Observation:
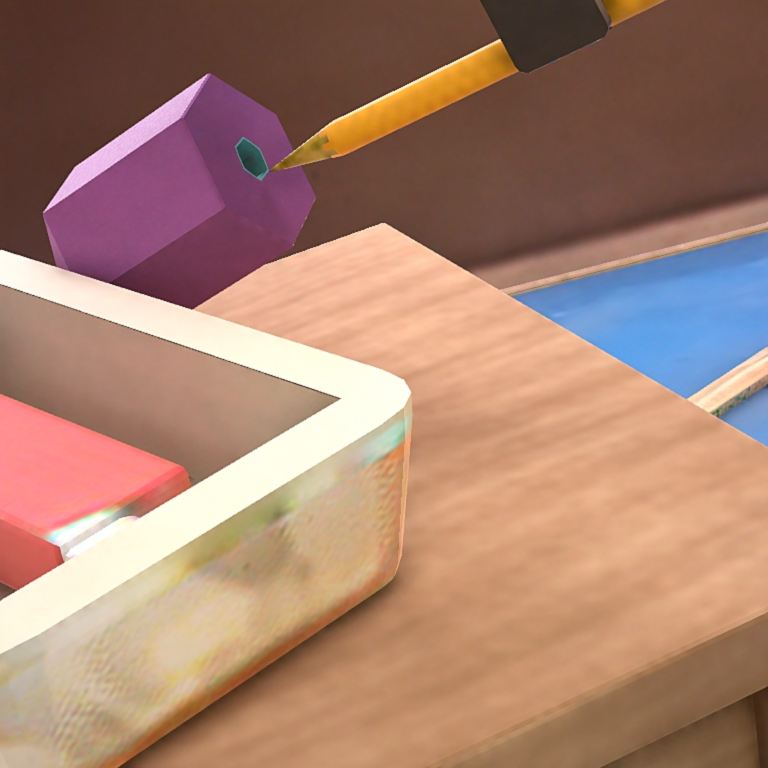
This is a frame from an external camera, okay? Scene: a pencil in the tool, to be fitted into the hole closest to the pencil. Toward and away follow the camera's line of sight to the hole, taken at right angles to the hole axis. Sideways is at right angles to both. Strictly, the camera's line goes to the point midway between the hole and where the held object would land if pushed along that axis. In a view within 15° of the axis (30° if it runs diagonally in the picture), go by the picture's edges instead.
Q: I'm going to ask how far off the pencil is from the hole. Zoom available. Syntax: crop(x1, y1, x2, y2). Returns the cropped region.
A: crop(220, 100, 410, 290)
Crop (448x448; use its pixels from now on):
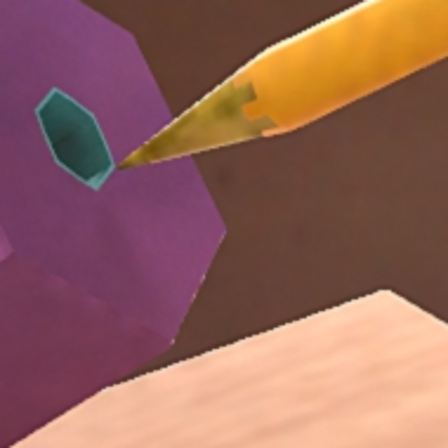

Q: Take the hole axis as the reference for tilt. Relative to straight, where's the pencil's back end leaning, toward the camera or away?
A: It's leaning away from the camera.

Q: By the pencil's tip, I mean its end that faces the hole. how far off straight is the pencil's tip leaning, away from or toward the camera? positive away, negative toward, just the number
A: -6°

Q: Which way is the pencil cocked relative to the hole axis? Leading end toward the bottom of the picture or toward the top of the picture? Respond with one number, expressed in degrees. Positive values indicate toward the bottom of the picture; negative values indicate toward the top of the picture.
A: -7

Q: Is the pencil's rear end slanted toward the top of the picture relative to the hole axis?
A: No

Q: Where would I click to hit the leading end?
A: (118, 168)

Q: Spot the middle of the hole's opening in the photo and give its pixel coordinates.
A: (75, 138)

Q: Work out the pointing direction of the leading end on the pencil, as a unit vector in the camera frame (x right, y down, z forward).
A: [-0.85, 0.36, 0.39]

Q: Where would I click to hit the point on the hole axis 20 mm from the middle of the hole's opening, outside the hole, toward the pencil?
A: (224, 39)

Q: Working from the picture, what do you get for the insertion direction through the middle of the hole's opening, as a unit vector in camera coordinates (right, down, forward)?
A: [-0.76, 0.42, 0.50]

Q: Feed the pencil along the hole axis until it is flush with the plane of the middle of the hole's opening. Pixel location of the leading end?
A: (97, 181)

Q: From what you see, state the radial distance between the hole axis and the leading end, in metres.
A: 0.0048
